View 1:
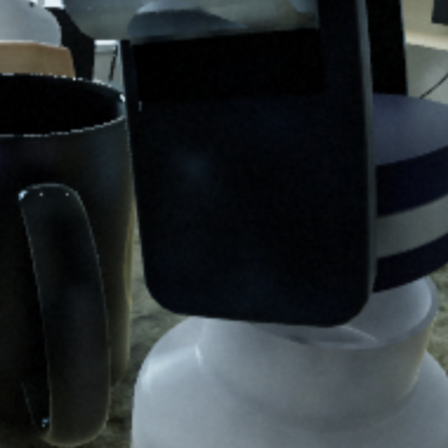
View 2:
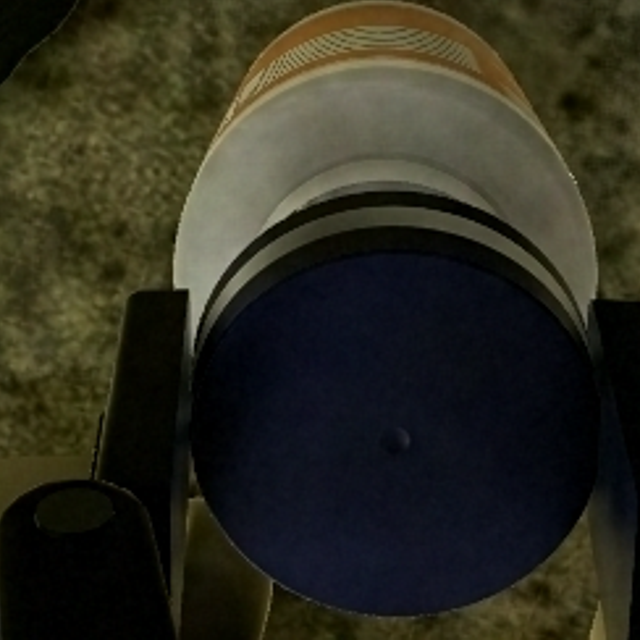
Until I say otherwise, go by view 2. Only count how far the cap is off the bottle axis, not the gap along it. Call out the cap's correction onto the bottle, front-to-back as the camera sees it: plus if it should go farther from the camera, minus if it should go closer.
-2.4 mm
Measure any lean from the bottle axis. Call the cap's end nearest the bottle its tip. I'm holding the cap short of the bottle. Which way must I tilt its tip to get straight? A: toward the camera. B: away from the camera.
B
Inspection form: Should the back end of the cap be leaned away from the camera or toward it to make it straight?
The back end should be leaned 10° toward the camera.
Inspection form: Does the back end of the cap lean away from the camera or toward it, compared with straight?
The back end leans 10° away from the camera.
